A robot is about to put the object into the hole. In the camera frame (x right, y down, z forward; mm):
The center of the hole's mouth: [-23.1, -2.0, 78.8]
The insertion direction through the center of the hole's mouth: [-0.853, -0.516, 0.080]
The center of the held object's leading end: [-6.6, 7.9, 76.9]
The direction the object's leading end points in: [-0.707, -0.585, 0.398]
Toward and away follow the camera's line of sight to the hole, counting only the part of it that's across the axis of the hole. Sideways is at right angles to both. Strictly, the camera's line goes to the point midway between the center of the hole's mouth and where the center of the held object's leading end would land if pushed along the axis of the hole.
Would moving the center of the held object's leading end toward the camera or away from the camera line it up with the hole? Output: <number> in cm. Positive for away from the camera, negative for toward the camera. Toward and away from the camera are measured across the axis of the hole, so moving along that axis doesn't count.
0.05
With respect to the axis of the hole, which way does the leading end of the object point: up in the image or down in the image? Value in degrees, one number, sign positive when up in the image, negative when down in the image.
10
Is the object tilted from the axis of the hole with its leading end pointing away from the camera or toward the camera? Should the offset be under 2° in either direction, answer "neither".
away
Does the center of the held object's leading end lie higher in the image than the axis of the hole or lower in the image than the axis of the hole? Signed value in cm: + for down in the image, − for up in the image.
-0.01
